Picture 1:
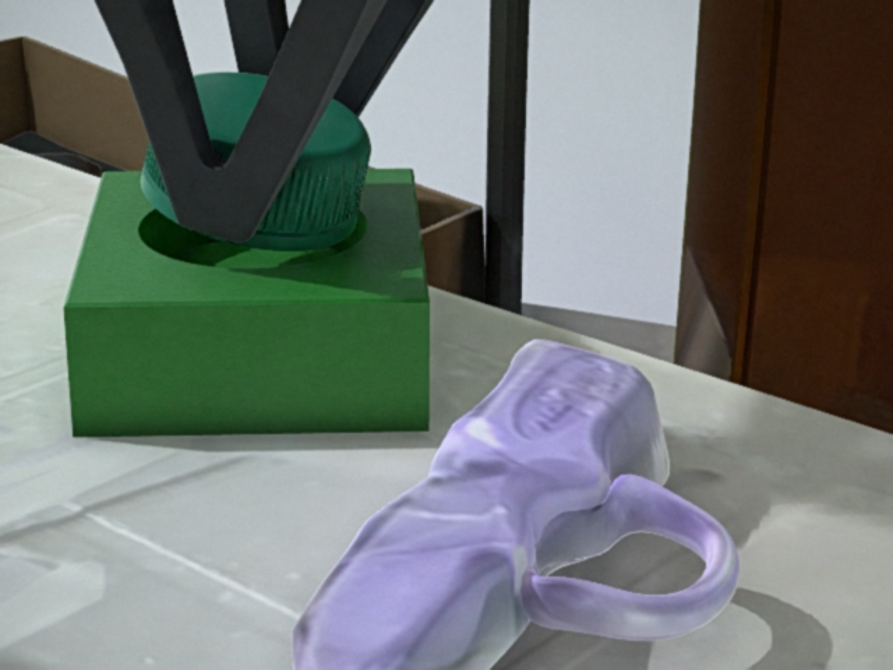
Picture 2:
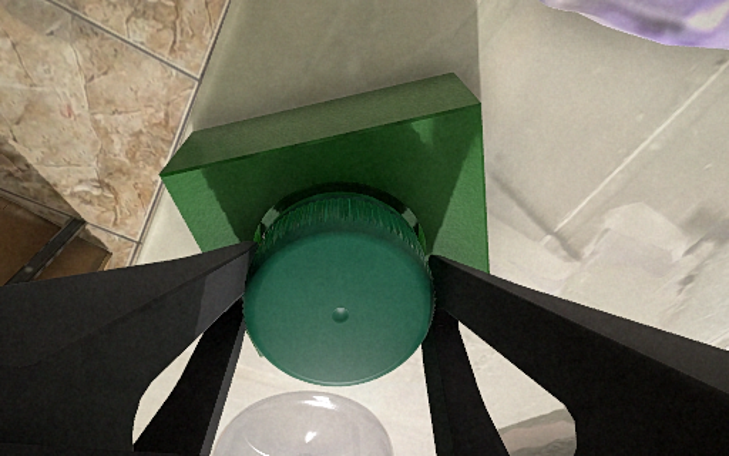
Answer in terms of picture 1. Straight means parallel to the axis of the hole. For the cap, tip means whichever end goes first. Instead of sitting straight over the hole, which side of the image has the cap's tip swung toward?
Left
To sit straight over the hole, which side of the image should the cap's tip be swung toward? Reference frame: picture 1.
Right
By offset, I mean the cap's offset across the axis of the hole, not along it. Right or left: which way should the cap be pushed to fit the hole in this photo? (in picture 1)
It should be pushed to the right.
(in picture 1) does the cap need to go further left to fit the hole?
no
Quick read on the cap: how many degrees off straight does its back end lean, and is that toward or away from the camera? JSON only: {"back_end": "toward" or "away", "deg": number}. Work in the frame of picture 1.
{"back_end": "toward", "deg": 5}
